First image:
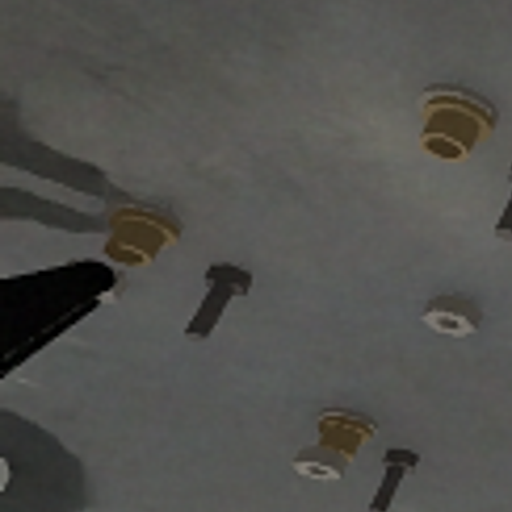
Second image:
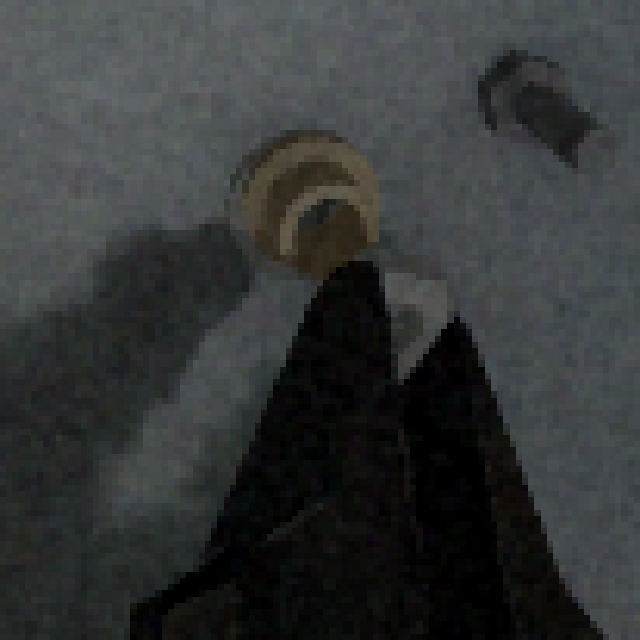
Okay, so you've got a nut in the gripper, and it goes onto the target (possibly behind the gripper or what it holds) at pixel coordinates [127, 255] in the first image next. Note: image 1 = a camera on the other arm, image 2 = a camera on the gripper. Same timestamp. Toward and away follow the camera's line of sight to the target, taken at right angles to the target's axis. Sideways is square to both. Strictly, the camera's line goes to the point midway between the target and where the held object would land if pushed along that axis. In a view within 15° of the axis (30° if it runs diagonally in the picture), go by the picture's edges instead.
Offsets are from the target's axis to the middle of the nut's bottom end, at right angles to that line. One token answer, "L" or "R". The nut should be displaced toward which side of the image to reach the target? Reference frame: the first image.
R

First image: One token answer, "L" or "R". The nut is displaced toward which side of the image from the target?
L
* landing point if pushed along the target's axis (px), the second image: (369, 289)
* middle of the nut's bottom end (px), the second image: (377, 302)
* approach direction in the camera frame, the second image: [-0.28, -0.35, 0.89]

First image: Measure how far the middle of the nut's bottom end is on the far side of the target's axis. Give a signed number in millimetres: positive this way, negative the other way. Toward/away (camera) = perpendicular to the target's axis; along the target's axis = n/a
7.2

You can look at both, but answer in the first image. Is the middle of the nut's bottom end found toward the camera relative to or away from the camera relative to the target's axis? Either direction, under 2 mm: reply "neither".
away
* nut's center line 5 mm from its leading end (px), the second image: (394, 328)
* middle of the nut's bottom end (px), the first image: (100, 271)
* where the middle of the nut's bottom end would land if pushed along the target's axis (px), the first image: (106, 262)
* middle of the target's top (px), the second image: (330, 232)
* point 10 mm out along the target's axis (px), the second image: (359, 276)

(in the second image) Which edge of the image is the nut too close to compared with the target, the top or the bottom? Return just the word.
bottom

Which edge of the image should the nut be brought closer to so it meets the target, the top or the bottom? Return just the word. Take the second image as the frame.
top
